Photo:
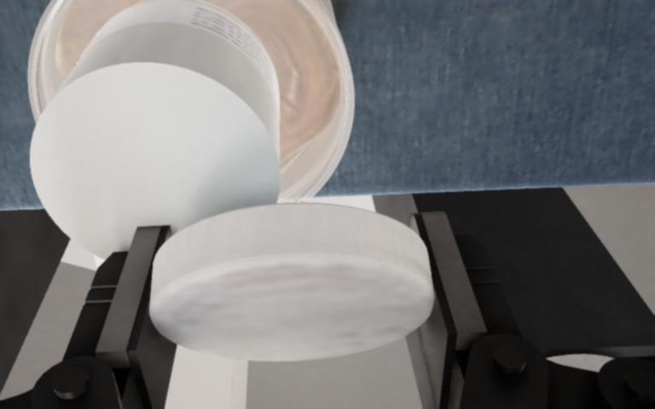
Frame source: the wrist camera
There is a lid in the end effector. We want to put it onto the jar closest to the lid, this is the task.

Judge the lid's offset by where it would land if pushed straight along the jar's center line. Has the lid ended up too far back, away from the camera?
Yes
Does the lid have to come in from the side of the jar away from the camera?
Yes
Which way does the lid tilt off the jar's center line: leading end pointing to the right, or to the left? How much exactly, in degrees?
left, 5°
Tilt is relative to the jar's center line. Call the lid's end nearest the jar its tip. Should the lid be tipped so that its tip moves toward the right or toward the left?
Its tip should move toward the right.
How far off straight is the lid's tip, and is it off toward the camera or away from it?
27°, toward the camera
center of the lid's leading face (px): (292, 269)
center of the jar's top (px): (158, 179)
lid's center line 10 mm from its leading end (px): (294, 318)
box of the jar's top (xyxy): [28, 61, 281, 274]
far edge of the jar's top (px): (153, 274)
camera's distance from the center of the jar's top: 13.2 cm
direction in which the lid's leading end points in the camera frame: [-0.06, -0.86, 0.50]
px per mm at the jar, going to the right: 5.2
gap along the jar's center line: 14.0 mm
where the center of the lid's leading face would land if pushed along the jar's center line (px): (290, 228)
